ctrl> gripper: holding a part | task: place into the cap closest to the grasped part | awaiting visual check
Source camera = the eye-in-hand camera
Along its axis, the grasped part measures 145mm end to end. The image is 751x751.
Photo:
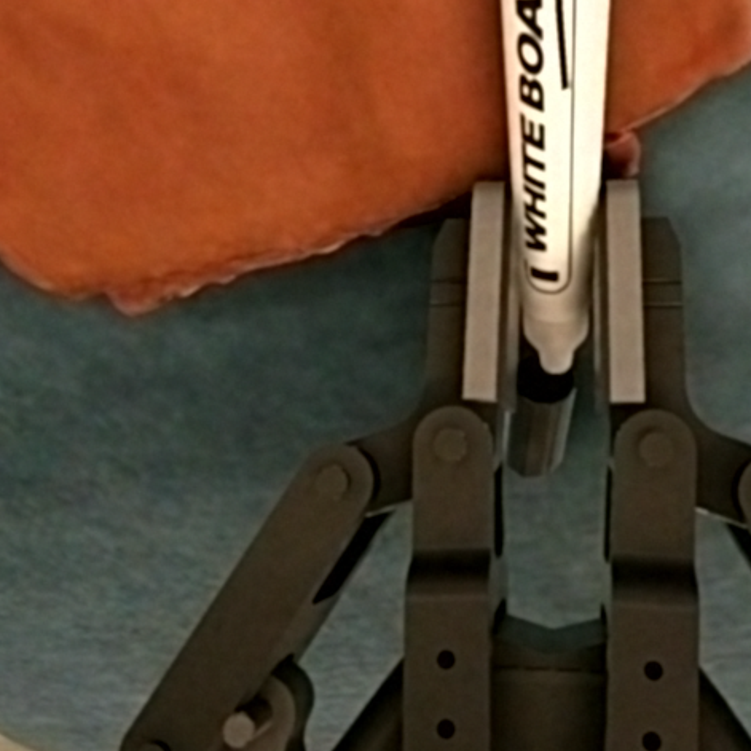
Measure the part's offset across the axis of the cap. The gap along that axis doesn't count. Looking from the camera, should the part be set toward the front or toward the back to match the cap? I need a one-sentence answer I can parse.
It should be set toward the back.
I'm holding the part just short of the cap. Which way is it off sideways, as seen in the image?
Right.
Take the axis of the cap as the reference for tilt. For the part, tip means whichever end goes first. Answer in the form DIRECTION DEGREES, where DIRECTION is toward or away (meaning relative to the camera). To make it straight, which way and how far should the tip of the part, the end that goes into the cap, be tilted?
toward 2
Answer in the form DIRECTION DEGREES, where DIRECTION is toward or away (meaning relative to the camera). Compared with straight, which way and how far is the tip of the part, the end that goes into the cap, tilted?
away 2
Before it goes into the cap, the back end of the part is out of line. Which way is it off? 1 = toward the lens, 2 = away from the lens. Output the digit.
1
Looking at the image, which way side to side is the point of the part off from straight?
Right
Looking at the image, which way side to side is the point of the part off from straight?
Right
